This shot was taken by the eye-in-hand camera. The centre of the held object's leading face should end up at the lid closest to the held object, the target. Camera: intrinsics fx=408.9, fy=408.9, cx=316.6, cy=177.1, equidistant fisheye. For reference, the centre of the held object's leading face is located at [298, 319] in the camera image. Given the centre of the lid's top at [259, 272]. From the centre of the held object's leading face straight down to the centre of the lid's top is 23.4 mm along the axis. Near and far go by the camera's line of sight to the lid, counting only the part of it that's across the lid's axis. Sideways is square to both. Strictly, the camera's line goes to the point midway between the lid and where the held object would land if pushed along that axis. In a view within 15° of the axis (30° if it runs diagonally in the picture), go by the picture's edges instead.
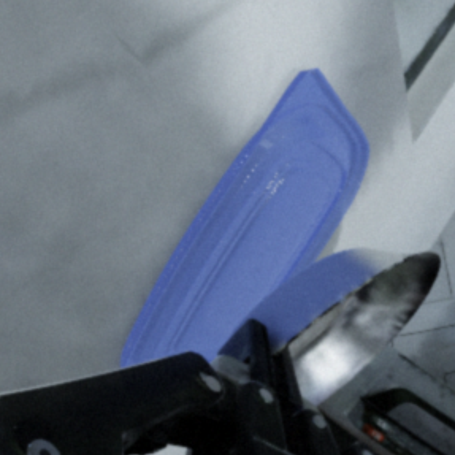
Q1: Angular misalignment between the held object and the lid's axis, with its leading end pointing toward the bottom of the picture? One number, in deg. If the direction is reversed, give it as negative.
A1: -10
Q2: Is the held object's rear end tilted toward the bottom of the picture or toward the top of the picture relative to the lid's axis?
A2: down
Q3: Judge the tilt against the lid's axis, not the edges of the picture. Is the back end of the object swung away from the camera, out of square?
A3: No
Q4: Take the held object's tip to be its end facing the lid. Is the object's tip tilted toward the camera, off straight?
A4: No.
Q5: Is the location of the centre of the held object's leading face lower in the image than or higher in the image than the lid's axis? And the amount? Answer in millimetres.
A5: 5.6 mm lower
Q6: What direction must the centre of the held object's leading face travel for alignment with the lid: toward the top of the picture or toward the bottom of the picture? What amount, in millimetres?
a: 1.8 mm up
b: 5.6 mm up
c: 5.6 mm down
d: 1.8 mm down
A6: b
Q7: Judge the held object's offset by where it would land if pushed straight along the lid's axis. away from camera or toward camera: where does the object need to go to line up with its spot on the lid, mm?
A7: toward camera, 19.9 mm
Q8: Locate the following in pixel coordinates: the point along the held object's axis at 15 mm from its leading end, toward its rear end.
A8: [318, 342]
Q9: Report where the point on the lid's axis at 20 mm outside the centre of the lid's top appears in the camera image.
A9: [292, 299]
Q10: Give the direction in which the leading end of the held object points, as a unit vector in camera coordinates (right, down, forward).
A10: [-0.62, -0.57, 0.54]
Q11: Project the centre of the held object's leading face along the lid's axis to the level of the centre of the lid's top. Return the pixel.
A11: [263, 290]
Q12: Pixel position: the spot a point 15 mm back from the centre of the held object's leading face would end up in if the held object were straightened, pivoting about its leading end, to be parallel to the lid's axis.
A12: [323, 338]
